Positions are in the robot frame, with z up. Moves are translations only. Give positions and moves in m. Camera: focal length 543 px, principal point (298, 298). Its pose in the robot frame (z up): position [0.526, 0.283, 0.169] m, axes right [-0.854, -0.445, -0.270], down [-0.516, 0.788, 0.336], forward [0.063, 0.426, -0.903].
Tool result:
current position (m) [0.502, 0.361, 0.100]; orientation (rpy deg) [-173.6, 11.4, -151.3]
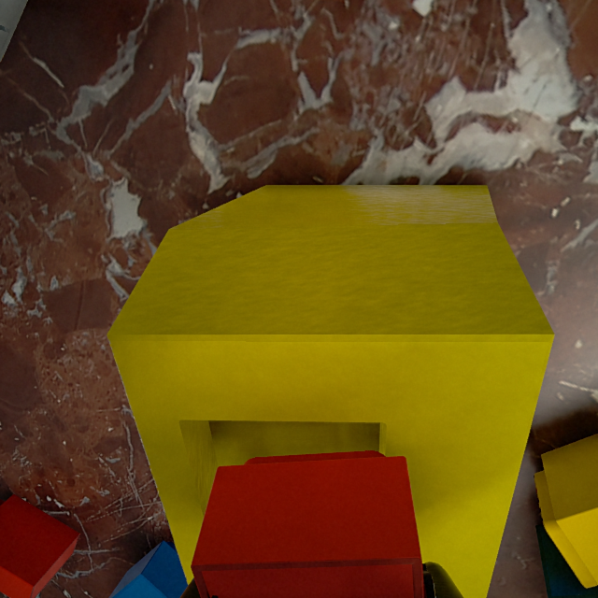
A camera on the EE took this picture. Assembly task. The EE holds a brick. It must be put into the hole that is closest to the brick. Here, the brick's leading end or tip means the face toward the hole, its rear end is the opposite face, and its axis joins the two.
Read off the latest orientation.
[-173.6, 11.4, -151.3]
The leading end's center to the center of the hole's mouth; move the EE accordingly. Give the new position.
[0.510, 0.364, 0.097]
